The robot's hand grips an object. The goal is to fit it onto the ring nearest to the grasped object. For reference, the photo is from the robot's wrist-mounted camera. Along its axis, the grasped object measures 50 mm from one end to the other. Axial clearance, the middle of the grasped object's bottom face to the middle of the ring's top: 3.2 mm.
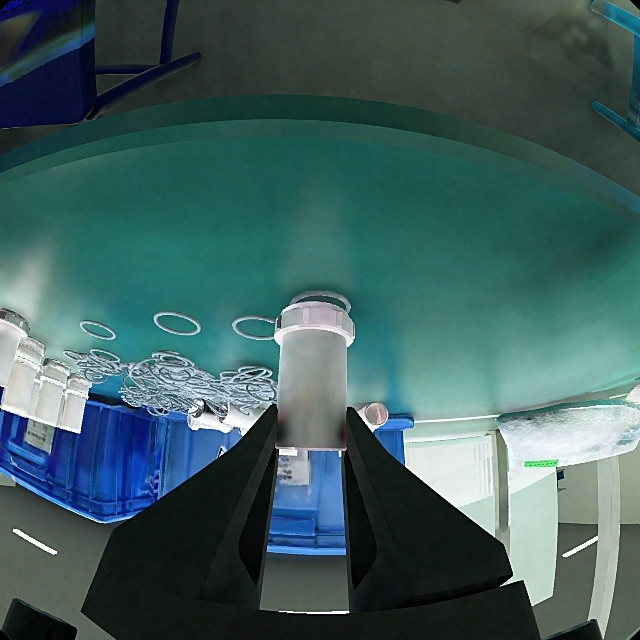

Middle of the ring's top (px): [319, 309]
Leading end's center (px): [314, 316]
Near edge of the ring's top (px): [320, 293]
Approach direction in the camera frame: [0.02, -0.89, 0.45]
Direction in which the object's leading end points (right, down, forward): [0.02, -0.91, 0.42]
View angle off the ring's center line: 61°
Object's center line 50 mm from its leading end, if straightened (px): [311, 449]
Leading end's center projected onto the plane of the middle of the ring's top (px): [314, 309]
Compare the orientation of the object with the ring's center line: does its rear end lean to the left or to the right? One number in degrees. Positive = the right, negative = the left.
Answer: 0
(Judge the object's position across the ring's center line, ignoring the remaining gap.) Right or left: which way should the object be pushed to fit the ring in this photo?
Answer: It should be pushed to the right.
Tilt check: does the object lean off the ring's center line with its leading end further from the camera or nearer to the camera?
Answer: Nearer
